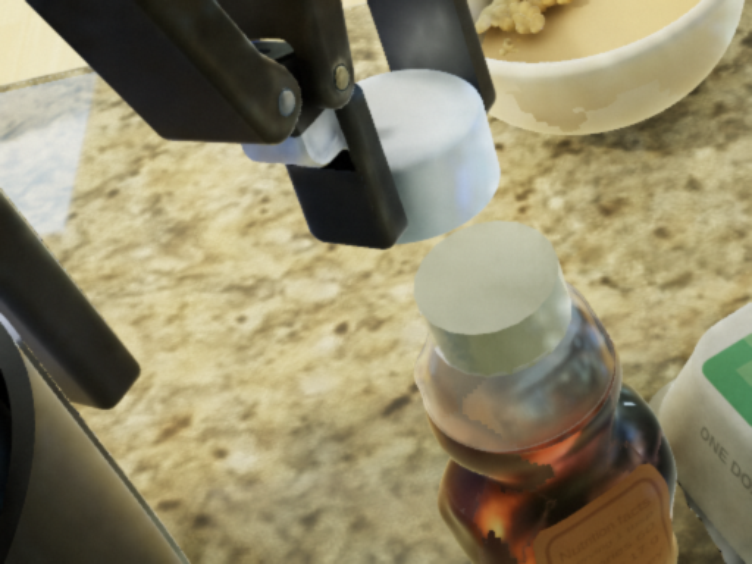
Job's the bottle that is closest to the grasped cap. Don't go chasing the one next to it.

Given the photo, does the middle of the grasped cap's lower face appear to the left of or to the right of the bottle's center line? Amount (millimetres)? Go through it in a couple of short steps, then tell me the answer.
Bottom at (409, 186), bottle at (485, 275)
Gap along the axis ≈ 33.0 mm
Pushed straight on, it lands at (445, 281)
Its miss has a component of 38.7 px left
Scale that way ≈ 4.2 px/mm
Offset = 38.7 / 4.2 = 9.2 mm
So: Left, 9.2 mm
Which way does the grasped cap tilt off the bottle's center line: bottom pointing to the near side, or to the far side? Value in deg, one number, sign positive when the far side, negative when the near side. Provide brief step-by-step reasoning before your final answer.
Bottom at (409, 186)
10 mm back along its center line: (401, 151)
If it were straight, that would be at (397, 155)
The difference has a component of 3.5 px to the far side
At about 3.03 px/mm, that's 3.5 / 3.03 = 1.2 mm
Its back end leans asin(1.2 / 10) = 7° that way, so its bottom points to the near side
So: -7
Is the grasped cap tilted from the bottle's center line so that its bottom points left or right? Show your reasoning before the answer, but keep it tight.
Bottom at (409, 186)
10 mm back along its center line: (401, 151)
If it were straight, that would be at (397, 155)
The difference has a component of 4.7 px right
At about 4.55 px/mm, that's 4.7 / 4.55 = 1.0 mm
Its back end leans asin(1.0 / 10) = 6° that way, so its bottom points left
So: Left
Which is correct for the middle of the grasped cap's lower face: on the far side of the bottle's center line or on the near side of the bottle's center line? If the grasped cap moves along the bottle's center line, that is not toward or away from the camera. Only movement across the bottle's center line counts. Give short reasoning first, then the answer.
Bottom at (409, 186), bottle at (485, 275)
Gap along the axis ≈ 33.0 mm
Pushed straight on, it lands at (445, 281)
Its miss has a component of 8.1 px to the far side
Scale that way ≈ 3.06 px/mm
Offset = 8.1 / 3.06 = 2.6 mm
So: Far side
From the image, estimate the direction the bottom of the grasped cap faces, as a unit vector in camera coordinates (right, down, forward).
[0.20, 0.75, 0.63]
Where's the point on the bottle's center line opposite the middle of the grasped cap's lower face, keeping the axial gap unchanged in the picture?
(451, 180)
